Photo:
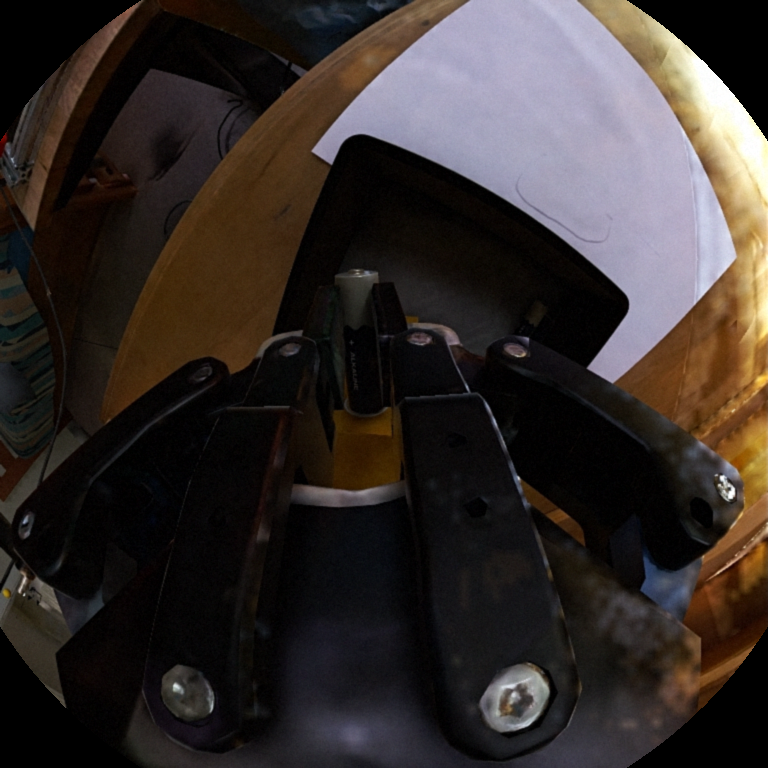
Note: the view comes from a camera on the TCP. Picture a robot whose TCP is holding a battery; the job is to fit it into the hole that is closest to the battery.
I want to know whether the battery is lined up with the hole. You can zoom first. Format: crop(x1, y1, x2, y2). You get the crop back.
crop(250, 250, 500, 500)
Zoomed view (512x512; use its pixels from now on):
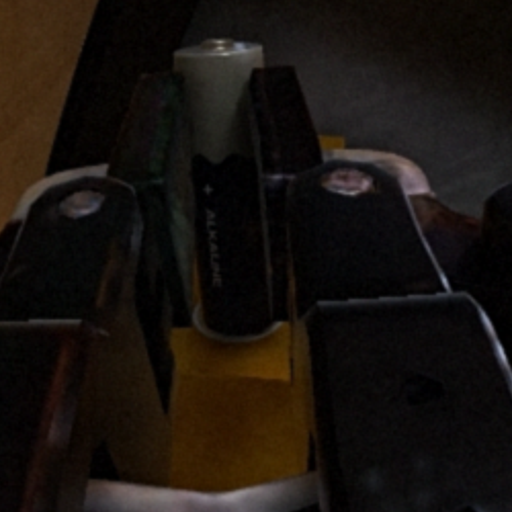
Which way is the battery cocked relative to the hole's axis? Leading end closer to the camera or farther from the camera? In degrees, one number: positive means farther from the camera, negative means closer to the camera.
-7
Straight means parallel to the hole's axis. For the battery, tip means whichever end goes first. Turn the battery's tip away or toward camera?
away
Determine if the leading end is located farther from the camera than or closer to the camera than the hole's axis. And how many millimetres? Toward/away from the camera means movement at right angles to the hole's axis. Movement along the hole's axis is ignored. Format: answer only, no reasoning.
4.9 mm closer
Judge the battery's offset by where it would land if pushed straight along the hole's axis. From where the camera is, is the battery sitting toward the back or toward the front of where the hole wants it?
front
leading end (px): (239, 317)
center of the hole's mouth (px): (239, 312)
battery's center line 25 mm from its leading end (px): (228, 189)
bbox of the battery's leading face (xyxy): [202, 298, 277, 337]
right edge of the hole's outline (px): (281, 309)
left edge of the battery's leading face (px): (202, 320)
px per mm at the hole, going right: 5.1
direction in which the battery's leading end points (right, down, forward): [0.05, 0.89, 0.45]
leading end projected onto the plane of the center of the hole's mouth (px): (240, 327)
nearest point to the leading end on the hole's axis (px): (238, 301)
